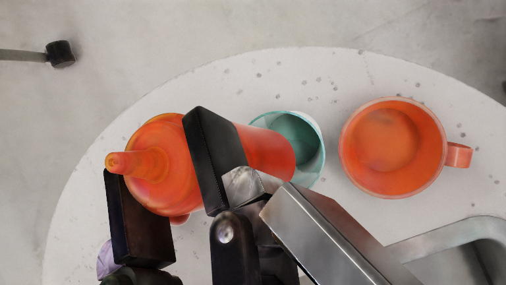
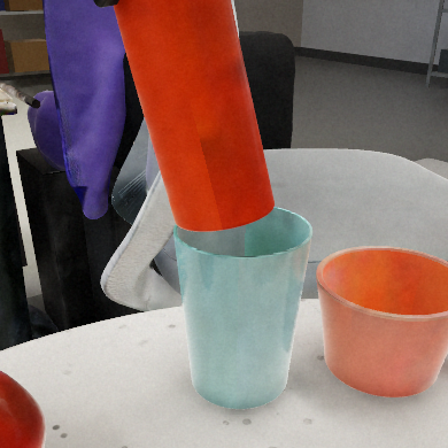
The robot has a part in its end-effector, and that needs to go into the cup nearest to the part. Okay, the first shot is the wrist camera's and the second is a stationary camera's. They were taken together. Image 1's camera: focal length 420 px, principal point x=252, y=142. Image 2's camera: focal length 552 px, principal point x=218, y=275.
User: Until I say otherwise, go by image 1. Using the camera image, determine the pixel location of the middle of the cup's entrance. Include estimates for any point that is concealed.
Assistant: x=279, y=155
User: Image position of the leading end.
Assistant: x=264, y=161
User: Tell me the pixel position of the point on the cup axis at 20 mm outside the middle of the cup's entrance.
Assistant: x=273, y=162
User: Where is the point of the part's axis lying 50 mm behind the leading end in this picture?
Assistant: x=223, y=169
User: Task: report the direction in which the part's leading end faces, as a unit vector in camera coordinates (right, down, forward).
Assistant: [0.36, -0.02, 0.93]
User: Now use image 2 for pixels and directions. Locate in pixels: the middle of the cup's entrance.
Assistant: x=243, y=227
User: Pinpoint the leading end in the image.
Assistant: x=225, y=214
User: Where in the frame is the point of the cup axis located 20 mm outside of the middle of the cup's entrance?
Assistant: x=243, y=171
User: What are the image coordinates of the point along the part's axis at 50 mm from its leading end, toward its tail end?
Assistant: x=196, y=56
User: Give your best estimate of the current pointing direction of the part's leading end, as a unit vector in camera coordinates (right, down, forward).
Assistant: [0.18, 0.90, 0.39]
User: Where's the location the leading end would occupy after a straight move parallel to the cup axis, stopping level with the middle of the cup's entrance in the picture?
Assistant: x=225, y=231
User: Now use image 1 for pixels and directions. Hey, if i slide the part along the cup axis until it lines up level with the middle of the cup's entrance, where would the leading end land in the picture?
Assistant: x=267, y=159
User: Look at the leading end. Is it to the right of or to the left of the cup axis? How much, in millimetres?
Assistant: left, 7 mm
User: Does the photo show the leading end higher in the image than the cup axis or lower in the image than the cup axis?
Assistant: lower
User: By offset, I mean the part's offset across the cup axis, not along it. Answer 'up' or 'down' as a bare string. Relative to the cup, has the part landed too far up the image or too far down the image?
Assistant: down
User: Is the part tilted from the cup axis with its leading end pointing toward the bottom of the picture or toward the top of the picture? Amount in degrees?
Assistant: down, 6 degrees
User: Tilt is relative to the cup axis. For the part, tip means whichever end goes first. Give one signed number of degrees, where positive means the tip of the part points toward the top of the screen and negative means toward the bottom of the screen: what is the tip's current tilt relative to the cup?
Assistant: -6
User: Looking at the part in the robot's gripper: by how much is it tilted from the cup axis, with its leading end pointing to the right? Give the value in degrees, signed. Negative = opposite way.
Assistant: 9
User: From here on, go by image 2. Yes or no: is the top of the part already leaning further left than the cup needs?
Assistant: yes
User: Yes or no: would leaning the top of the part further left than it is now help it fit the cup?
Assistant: no
